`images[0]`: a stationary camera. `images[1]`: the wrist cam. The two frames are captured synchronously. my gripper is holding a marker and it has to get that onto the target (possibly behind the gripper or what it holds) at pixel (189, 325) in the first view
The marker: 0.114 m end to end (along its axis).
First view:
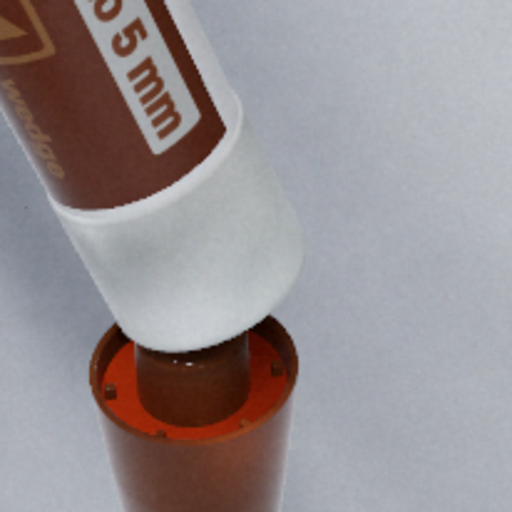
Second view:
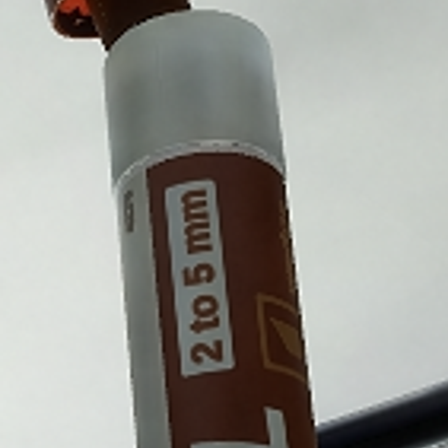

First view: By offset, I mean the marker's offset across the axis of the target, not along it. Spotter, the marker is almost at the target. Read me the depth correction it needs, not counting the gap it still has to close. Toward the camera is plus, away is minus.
+1.5 mm
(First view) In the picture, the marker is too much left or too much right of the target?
Too much right
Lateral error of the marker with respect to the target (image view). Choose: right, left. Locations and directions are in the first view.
Right
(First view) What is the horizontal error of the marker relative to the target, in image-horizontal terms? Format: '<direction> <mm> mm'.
right 2.1 mm
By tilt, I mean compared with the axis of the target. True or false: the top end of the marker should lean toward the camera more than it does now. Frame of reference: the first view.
True
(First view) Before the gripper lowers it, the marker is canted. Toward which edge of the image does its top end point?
Left
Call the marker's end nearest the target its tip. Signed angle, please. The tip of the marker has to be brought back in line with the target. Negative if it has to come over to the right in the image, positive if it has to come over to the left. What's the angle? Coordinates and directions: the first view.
19°
